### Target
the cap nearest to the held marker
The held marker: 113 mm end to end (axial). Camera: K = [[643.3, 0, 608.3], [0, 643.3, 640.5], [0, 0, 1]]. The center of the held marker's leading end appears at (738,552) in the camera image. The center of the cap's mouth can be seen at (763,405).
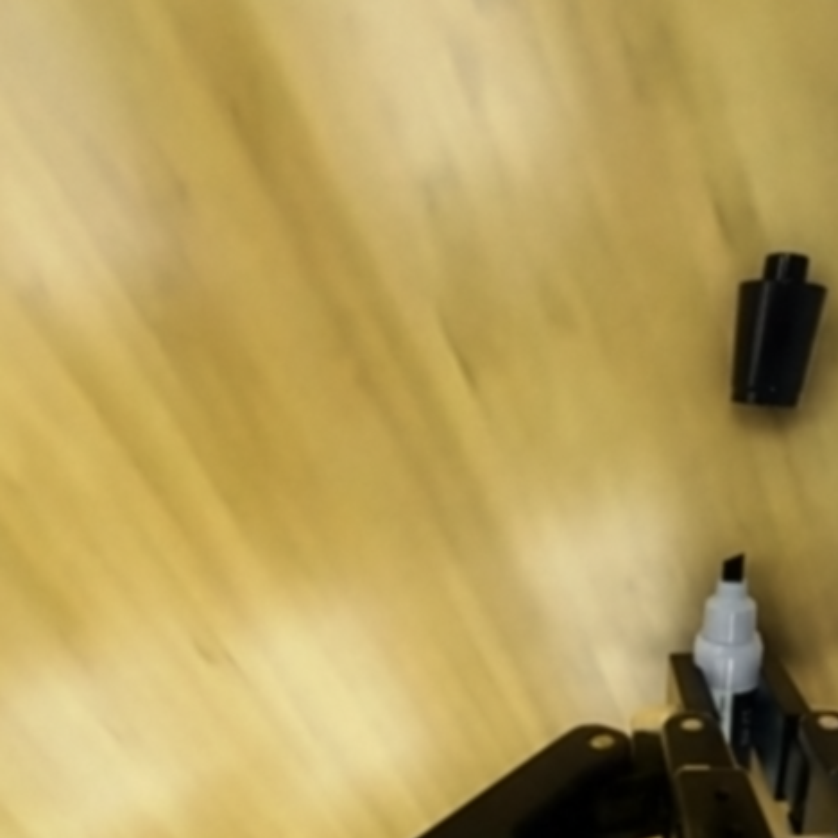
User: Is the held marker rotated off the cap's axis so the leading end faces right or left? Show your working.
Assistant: Leading end at (738,552)
30 mm back along its center line: (730,668)
If it were straight, that would be at (719,667)
The difference has a component of 10.5 px right
At about 4.02 px/mm, that's 10.5 / 4.02 = 2.6 mm
Its tail end leans asin(2.6 / 30) = 5° that way, so its leading end points left
=> Left

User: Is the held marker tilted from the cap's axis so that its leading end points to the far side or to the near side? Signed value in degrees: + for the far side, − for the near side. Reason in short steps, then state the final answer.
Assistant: Leading end at (738,552)
30 mm back along its center line: (730,668)
If it were straight, that would be at (719,667)
The difference has a component of 1.0 px to the far side
At about 1.61 px/mm, that's 1.0 / 1.61 = 0.6 mm
Its tail end leans asin(0.6 / 30) = 1° that way, so its leading end points to the near side
=> -1

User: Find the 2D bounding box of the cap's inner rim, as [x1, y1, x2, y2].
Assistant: [733, 402, 794, 408]

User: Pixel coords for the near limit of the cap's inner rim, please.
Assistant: (763,406)

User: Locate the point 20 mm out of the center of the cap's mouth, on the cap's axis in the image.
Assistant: (748,497)

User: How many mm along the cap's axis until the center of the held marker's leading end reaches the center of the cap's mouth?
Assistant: 32.6 mm

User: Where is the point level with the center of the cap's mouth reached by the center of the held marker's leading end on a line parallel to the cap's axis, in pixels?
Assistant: (761,405)
